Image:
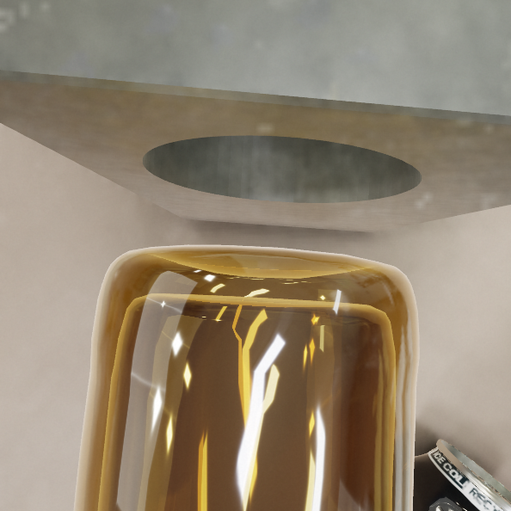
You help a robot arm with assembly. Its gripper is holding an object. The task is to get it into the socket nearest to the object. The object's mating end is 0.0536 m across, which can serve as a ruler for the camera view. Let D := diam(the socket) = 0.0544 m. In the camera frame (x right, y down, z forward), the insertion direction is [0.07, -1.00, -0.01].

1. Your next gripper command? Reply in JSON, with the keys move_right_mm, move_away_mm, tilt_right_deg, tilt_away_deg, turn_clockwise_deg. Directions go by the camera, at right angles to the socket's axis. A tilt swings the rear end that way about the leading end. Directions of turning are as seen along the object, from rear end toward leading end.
{"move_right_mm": 2.4, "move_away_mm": 9.3, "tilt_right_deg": 0, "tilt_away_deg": 6, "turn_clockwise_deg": 0}
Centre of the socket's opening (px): (280, 181)
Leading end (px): (262, 260)
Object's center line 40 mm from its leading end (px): (248, 491)
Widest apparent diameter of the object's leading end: 283 px
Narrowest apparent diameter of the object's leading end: 28 px
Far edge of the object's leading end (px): (263, 269)
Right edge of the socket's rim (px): (410, 190)
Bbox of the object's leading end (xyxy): [120, 239, 403, 272]
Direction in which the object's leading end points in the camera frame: [0.06, -0.99, 0.09]
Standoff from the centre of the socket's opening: 17 mm
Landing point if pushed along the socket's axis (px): (268, 169)
